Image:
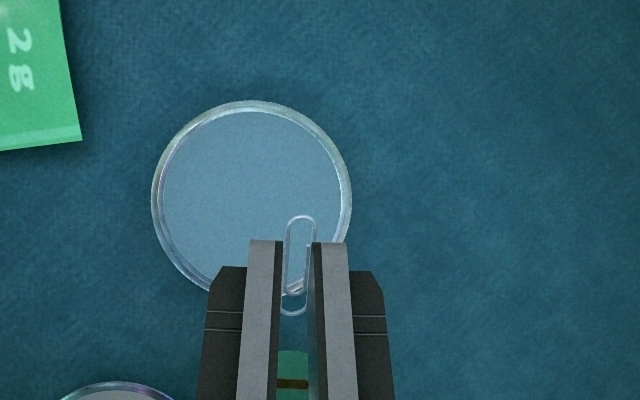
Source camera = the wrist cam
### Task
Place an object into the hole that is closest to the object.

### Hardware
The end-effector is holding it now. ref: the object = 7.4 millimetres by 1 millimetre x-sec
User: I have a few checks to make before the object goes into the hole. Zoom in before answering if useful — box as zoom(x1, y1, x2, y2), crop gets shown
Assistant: zoom(160, 130, 430, 400)
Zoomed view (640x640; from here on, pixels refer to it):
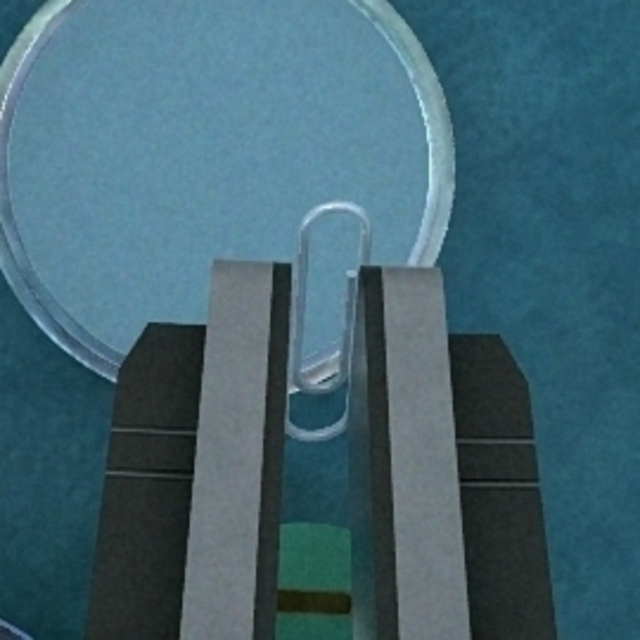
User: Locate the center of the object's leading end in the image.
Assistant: [315, 439]
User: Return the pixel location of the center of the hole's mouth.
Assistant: [308, 601]
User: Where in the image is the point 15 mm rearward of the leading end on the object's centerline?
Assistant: [323, 318]
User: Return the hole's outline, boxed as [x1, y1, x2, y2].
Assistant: [263, 589, 352, 614]
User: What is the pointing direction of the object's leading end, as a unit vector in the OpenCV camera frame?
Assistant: [-0.07, 0.80, 0.60]
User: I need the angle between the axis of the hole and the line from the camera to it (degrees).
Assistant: 42°
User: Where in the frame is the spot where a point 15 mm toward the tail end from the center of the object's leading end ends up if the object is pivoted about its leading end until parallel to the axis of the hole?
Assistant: [325, 314]
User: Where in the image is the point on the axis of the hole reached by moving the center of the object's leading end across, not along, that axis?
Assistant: [325, 402]
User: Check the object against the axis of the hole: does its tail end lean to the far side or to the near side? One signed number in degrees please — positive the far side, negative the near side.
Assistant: -2
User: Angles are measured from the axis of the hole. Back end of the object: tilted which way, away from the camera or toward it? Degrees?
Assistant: Toward the camera, 2°
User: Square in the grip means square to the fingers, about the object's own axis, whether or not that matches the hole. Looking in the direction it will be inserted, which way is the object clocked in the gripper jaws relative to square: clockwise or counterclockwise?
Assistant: Counterclockwise
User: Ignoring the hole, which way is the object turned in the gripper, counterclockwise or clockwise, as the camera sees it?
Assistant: It's turned counterclockwise in the gripper.
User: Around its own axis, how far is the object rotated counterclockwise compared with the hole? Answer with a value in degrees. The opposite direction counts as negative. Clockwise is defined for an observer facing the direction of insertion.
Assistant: 10
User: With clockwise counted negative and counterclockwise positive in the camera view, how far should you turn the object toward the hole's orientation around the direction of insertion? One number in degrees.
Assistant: -10°
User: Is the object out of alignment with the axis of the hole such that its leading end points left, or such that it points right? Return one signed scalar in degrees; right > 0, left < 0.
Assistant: 1
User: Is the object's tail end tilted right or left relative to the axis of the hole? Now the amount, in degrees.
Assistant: left, 1°
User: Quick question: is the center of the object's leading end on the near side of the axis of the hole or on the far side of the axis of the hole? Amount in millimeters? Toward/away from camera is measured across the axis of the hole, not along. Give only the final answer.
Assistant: near side, 5.2 mm
